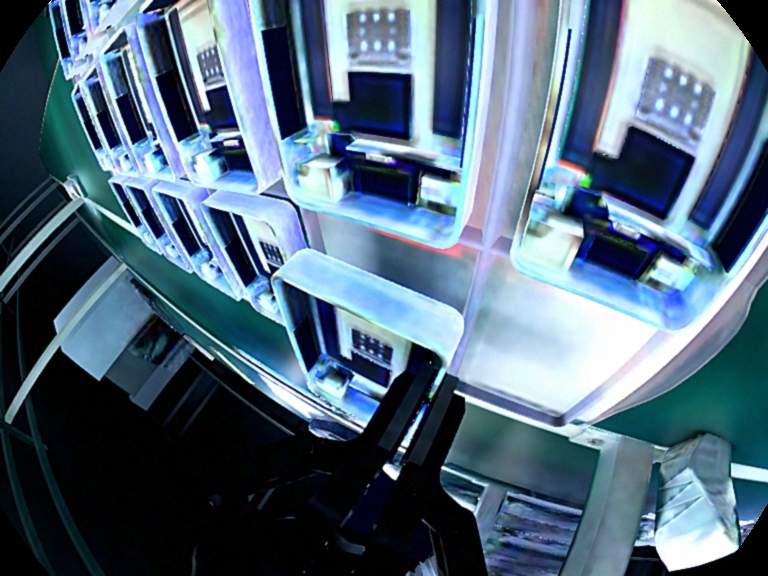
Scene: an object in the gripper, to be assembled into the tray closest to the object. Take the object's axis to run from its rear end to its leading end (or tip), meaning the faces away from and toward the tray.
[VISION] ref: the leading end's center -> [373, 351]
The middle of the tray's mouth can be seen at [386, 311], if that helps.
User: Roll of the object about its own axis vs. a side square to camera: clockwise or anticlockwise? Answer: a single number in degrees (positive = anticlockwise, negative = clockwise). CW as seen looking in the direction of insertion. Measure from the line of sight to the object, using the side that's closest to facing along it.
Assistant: 14
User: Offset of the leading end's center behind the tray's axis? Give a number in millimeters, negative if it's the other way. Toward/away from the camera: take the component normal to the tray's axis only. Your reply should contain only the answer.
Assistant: -6
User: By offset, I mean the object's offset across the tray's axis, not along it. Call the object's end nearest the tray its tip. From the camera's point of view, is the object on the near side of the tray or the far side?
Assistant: The near side.
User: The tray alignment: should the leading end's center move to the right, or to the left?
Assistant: Left
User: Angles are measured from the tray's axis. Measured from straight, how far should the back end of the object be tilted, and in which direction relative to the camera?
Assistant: 4°, away from the camera
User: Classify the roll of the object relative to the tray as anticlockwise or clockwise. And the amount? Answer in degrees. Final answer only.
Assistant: Clockwise, 5°
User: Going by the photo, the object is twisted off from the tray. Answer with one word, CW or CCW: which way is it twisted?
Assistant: CW
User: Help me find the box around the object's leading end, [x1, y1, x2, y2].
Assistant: [301, 242, 469, 416]
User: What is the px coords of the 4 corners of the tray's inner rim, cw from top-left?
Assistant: [301, 201], [481, 250], [445, 385], [341, 340]
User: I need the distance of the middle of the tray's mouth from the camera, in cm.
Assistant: 16.2 cm
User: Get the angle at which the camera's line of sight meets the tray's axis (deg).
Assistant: 59°
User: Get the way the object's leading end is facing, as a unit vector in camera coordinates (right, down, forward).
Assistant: [0.46, -0.64, 0.61]
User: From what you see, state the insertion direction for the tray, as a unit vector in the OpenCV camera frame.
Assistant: [0.47, -0.68, 0.56]
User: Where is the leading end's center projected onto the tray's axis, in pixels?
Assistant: [362, 350]
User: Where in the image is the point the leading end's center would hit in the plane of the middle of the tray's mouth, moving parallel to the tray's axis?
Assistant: [397, 312]
